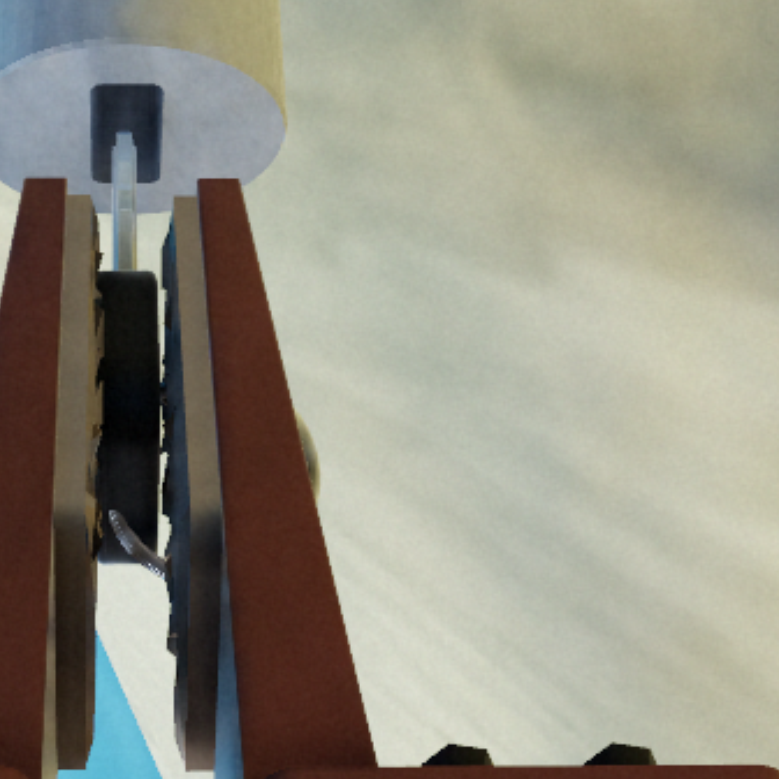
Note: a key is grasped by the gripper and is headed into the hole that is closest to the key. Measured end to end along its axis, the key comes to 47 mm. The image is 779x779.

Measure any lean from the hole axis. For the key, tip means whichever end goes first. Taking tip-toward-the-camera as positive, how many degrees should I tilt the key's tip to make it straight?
19 degrees
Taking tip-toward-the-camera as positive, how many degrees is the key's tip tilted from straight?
-19 degrees
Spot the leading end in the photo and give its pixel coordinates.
(124, 134)
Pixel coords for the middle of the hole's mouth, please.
(126, 135)
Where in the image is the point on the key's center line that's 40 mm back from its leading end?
(126, 463)
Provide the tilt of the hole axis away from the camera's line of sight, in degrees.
58 deg
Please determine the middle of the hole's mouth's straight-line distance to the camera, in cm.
18.0 cm
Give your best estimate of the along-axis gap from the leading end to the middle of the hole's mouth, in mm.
0 mm
